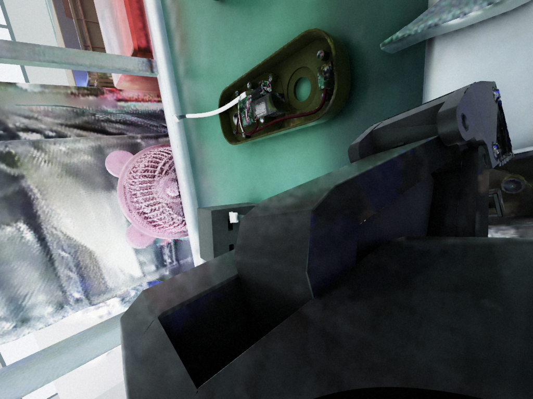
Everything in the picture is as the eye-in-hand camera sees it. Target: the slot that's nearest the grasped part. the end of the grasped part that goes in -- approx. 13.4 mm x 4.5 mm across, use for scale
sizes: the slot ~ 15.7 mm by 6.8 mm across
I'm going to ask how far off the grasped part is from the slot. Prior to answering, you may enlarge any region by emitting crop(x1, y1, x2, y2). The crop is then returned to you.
crop(180, 170, 280, 270)
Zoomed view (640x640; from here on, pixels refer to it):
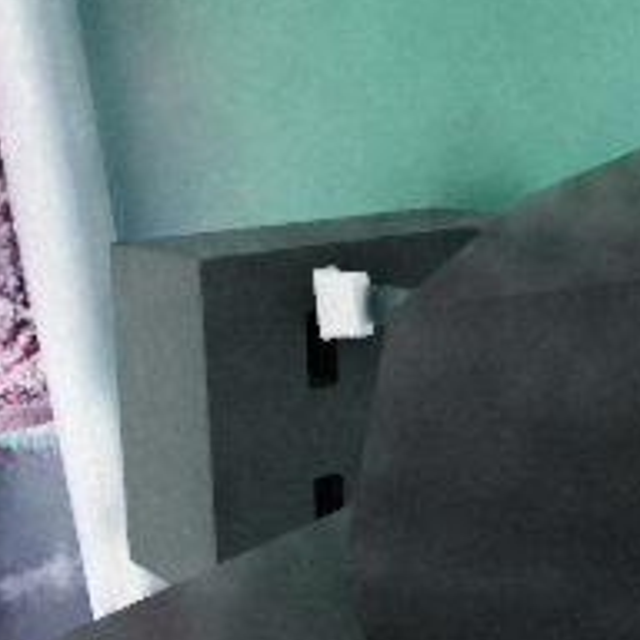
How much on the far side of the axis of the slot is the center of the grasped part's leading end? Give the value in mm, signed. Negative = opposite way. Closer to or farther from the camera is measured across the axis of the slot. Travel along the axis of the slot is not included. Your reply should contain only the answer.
-6.6
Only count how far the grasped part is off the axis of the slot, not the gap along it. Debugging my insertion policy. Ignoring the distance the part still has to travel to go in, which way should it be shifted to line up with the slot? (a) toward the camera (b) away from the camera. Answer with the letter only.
b
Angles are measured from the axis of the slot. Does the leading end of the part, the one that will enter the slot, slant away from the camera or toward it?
away
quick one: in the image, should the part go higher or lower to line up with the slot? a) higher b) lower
b
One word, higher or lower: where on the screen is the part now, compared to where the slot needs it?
higher
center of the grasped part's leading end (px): (323, 303)
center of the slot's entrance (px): (322, 348)
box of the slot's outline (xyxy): [304, 306, 339, 390]
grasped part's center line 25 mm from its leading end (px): (394, 294)
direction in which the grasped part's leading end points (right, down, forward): [-0.62, 0.13, 0.78]
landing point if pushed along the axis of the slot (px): (304, 299)
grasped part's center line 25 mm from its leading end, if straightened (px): (396, 319)
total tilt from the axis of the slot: 10 degrees
